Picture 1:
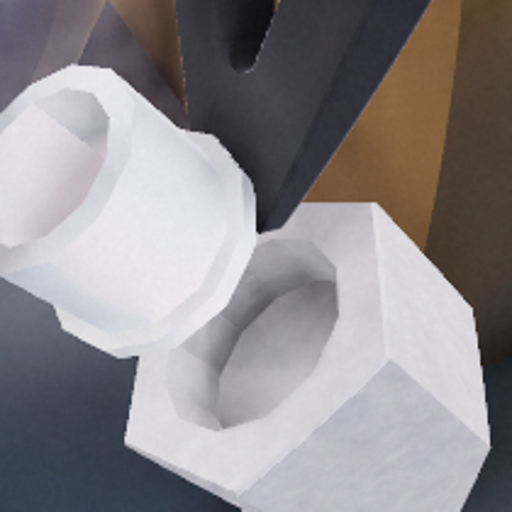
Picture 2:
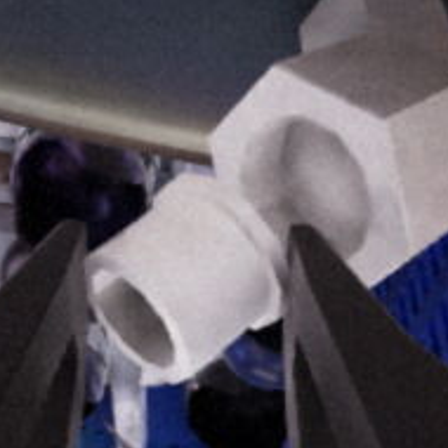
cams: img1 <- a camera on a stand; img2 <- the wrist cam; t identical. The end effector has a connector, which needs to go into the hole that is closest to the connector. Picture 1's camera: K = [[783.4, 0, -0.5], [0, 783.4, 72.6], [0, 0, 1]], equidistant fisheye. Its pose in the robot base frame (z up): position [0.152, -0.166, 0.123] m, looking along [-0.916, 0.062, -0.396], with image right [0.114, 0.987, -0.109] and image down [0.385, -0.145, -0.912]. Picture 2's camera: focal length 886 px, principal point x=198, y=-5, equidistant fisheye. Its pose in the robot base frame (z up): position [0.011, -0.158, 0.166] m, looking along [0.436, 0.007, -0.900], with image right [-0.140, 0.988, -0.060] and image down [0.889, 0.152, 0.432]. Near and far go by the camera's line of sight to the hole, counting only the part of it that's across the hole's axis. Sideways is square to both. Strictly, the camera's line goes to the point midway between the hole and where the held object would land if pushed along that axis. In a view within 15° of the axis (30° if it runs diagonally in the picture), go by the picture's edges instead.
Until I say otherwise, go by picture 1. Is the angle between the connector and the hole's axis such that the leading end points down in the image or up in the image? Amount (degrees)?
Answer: 3° up
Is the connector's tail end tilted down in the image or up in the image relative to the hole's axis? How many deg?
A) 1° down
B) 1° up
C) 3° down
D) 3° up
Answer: C
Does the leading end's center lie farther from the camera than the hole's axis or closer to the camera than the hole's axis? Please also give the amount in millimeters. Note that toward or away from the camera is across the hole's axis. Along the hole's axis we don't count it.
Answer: 2 mm closer
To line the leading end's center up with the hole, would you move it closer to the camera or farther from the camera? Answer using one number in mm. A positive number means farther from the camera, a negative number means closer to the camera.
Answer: 2
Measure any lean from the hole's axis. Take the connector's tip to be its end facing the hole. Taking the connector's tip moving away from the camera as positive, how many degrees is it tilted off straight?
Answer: 15°
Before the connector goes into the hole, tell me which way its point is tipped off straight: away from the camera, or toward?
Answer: Away
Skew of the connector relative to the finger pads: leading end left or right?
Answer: right
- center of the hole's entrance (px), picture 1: x=247, y=330
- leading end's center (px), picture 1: x=153, y=244
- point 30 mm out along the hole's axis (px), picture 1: x=56, y=182
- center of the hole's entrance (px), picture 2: x=302, y=193
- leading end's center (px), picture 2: x=226, y=248
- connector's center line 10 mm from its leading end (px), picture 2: x=173, y=289
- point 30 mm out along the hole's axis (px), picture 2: x=157, y=264
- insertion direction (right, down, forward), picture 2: [0.69, -0.15, 0.71]
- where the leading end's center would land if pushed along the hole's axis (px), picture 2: x=307, y=205
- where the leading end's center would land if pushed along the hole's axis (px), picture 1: x=261, y=328
